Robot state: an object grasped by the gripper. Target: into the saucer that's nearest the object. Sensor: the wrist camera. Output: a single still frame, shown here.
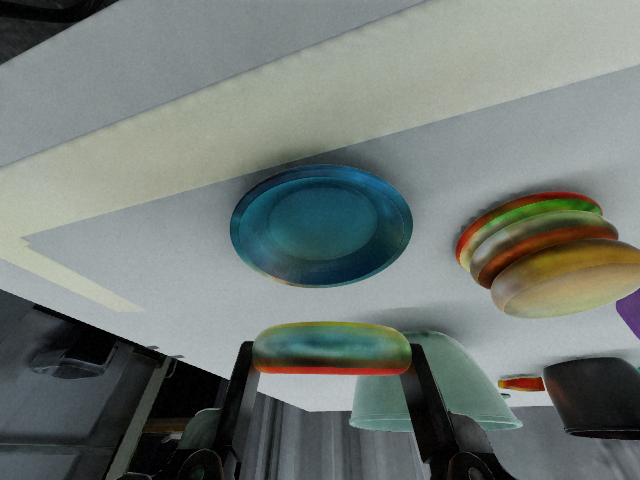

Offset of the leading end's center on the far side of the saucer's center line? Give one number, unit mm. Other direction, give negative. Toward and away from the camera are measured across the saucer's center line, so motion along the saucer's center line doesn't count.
+22.3
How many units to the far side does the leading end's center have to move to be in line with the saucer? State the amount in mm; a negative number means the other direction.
-22.3
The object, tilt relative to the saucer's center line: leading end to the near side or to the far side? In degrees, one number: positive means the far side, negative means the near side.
-14
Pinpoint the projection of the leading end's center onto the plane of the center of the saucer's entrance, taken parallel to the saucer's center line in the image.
(329, 266)
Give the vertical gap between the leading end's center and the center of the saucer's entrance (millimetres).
40.0
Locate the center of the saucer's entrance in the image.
(320, 243)
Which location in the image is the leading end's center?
(330, 330)
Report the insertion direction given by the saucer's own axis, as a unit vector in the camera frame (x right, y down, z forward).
[0.01, -0.73, 0.68]
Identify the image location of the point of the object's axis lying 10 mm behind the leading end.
(330, 351)
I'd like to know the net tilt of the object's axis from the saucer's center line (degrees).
14
